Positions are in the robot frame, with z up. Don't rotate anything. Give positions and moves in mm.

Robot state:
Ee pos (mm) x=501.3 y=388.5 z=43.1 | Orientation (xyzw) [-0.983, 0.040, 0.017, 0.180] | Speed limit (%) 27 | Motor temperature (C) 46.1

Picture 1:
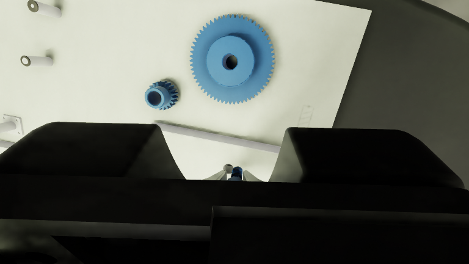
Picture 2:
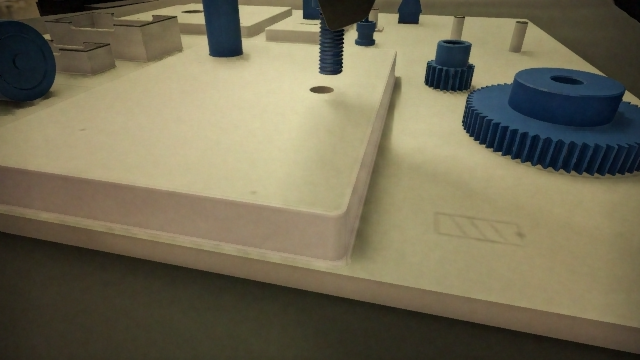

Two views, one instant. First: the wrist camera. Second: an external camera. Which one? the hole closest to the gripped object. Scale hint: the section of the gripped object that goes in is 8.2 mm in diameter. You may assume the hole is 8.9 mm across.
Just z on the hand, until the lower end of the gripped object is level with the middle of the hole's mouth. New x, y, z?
x=501.3 y=388.5 z=34.4
